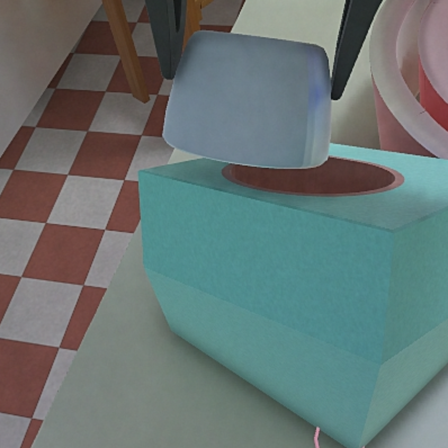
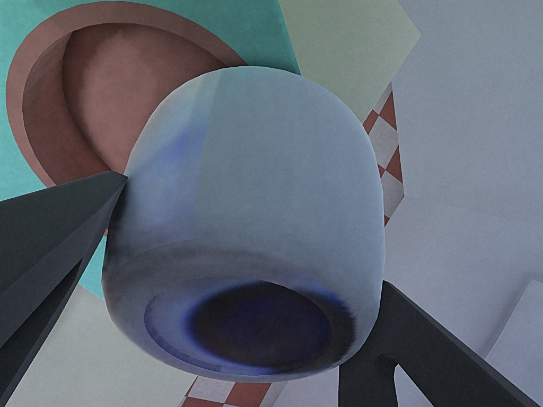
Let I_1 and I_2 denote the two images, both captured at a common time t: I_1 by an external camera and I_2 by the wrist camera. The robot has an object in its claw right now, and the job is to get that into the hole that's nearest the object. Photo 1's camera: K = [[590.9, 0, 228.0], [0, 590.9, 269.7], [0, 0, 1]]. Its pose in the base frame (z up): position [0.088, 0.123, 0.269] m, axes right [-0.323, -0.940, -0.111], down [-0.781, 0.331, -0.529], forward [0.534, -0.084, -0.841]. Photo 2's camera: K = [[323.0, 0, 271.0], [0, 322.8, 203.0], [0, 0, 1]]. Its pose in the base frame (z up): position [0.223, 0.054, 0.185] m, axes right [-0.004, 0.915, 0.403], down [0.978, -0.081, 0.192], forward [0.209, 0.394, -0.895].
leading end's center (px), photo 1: [245, 148]
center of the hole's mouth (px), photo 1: [311, 171]
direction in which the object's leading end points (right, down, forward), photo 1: [-0.12, 0.93, 0.36]
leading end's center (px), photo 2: [252, 196]
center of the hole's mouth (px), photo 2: [153, 164]
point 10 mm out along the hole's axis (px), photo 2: [145, 188]
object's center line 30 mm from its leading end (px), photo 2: [238, 295]
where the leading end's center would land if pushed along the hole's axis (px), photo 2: [251, 172]
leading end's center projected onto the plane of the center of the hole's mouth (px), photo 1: [245, 175]
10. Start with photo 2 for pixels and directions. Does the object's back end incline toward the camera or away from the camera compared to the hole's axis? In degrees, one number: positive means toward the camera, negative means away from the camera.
1
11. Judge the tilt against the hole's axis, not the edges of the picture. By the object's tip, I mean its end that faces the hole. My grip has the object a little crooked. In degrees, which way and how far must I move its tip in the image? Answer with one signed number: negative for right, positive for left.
7°
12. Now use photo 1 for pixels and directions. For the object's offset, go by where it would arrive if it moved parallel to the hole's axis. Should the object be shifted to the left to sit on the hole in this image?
No
